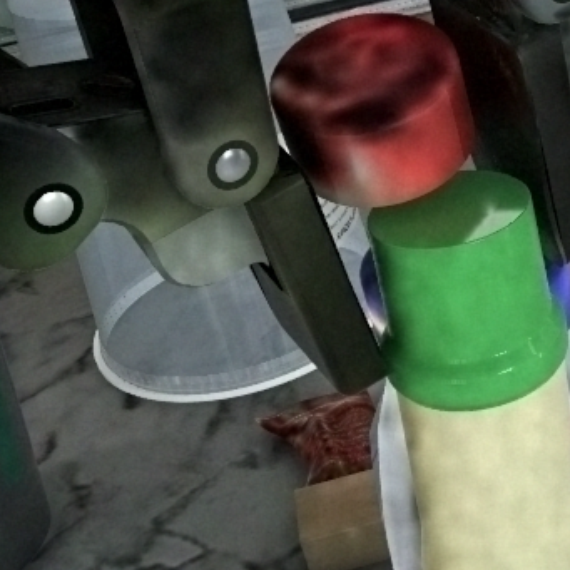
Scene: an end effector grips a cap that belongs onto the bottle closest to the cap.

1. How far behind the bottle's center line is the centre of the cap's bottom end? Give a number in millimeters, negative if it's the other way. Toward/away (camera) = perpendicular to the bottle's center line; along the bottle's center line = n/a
+12

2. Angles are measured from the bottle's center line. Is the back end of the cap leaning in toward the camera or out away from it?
toward

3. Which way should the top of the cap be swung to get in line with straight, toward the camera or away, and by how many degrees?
Away from the camera, 17°

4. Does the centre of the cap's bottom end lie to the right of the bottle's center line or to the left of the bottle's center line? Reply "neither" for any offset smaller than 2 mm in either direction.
left

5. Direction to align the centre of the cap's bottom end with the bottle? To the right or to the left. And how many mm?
6 mm right

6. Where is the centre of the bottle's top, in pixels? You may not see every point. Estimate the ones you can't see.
[448, 206]

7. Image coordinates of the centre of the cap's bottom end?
[384, 143]

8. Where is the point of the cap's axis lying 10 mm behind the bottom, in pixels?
[368, 85]

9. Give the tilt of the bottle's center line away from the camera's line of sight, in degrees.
63

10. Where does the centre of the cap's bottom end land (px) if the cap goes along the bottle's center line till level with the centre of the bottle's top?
[392, 177]
